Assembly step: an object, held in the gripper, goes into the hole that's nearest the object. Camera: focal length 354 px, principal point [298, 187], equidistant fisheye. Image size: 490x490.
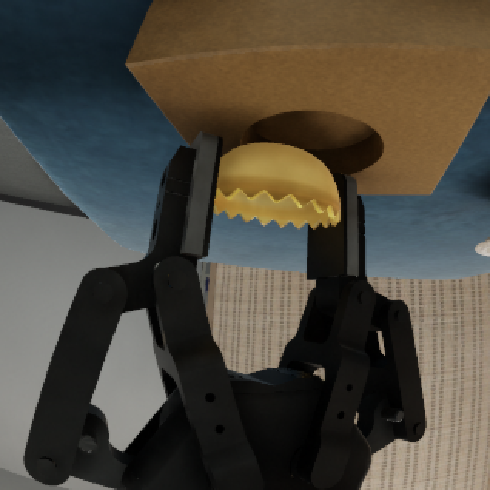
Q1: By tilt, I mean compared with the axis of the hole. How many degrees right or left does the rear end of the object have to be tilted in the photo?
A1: 3° right.

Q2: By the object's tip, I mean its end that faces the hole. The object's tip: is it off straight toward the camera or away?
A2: Toward, by 6°.

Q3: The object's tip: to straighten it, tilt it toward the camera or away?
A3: Away, by 6°.

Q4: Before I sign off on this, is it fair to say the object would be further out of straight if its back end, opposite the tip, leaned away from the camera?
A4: Yes

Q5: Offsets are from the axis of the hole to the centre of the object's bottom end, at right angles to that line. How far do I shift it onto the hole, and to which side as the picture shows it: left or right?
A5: 12.0 mm to the right
